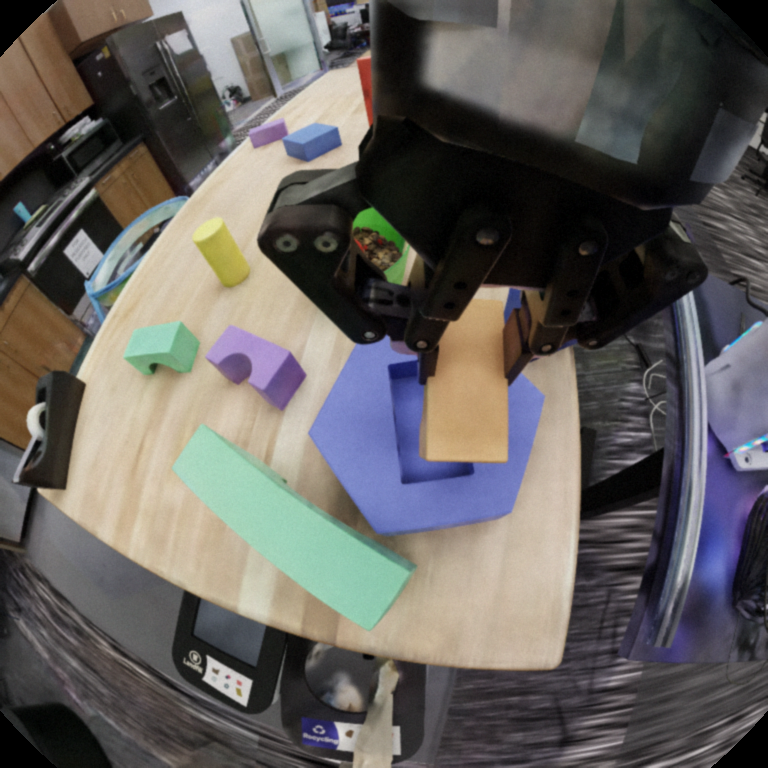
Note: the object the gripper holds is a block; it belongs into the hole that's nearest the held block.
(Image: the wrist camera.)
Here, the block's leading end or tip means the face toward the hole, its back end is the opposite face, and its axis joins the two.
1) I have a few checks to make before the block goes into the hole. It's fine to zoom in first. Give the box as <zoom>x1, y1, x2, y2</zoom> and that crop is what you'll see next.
<zoom>290, 220, 580, 510</zoom>
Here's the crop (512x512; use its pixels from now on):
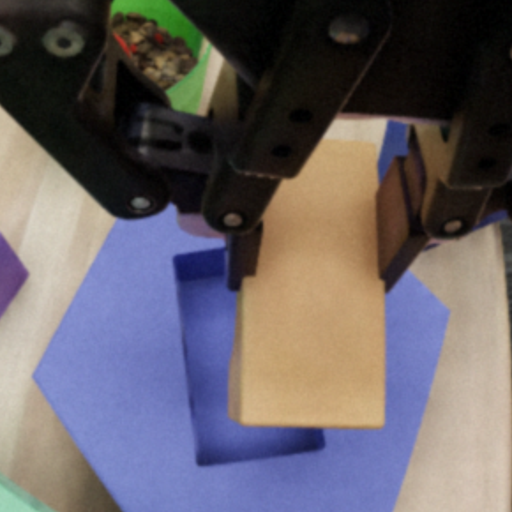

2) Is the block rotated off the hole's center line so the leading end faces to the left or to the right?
Left

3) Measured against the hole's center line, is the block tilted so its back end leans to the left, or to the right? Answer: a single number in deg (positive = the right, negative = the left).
7.8

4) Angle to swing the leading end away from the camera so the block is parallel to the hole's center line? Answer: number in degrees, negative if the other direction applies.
-19.2

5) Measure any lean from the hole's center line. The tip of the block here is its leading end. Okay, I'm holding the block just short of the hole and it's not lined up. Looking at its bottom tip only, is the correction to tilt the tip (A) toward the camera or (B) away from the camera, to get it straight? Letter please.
A

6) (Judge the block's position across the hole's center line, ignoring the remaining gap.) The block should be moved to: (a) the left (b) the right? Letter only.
a

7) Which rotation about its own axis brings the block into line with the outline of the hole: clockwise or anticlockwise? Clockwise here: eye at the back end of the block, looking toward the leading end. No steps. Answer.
Anticlockwise

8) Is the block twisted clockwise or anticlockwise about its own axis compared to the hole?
Clockwise

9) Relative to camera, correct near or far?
Near
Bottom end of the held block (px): [288, 299]
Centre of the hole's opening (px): [243, 345]
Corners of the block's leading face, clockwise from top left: [229, 181], [342, 185], [345, 420], [227, 420]
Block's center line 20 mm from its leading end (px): [300, 290]
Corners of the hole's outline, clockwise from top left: [171, 255], [282, 237], [326, 448], [196, 468]
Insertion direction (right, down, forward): [0.14, 0.46, 0.88]
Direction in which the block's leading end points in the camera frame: [0.02, 0.14, 0.99]
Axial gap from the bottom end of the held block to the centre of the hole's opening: 26 mm
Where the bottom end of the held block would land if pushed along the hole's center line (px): [285, 331]
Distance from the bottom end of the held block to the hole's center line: 16 mm
